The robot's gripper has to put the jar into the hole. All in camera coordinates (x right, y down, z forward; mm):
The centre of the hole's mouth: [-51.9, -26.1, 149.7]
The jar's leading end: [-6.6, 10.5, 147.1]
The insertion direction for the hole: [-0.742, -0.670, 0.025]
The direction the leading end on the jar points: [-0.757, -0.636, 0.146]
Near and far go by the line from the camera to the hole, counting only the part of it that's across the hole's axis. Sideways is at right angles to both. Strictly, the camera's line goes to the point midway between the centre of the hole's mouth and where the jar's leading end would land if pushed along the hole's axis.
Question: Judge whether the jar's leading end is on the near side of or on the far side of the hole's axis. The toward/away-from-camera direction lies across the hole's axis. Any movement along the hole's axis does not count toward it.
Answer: near side
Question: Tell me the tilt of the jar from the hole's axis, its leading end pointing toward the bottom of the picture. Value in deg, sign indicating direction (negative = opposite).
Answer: 1
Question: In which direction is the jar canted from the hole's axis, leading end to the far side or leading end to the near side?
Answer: far side
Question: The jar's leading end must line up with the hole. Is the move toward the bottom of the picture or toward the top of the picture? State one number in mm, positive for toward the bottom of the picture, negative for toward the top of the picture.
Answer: 3.1
